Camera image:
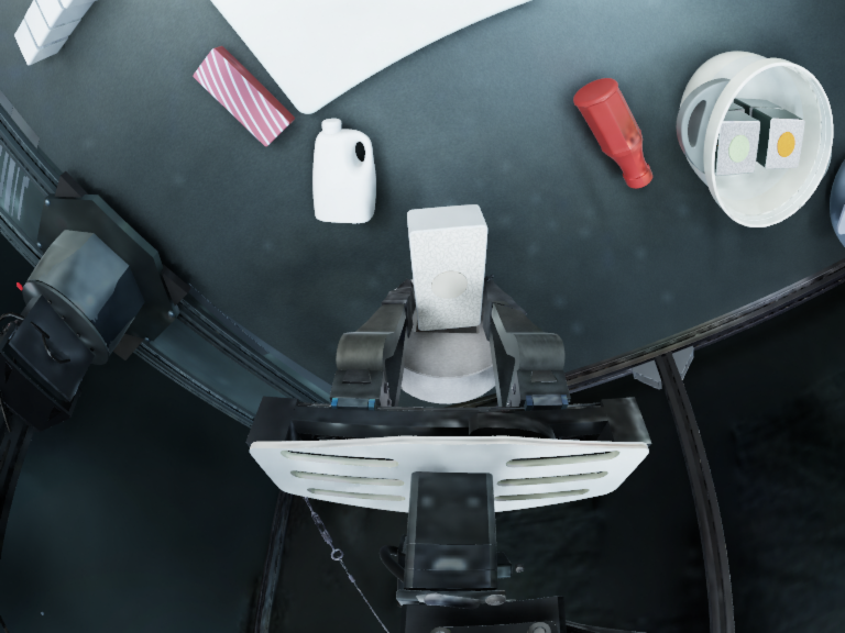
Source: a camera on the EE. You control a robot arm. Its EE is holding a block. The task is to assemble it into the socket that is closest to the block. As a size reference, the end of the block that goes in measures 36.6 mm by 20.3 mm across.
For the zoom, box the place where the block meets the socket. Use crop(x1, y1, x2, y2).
crop(330, 210, 510, 390)
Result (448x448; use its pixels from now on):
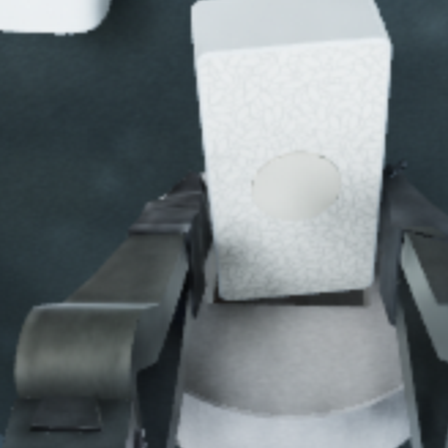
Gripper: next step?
Roll the block 8 degrees clockwise, as seen from its rear end. Then guide it straight in.
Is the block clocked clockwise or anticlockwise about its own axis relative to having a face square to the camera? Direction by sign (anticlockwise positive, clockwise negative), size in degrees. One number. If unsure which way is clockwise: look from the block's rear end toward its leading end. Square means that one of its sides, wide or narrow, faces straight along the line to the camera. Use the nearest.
7
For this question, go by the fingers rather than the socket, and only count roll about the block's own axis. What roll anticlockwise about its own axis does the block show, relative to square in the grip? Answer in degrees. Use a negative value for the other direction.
7
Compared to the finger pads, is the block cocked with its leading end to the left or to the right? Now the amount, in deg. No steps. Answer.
2 degrees right
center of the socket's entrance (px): (289, 269)
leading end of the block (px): (291, 264)
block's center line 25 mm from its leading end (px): (291, 188)
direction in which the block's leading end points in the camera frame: [0.05, 0.68, 0.73]
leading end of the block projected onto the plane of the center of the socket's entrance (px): (291, 269)
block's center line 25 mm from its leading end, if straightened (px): (293, 189)
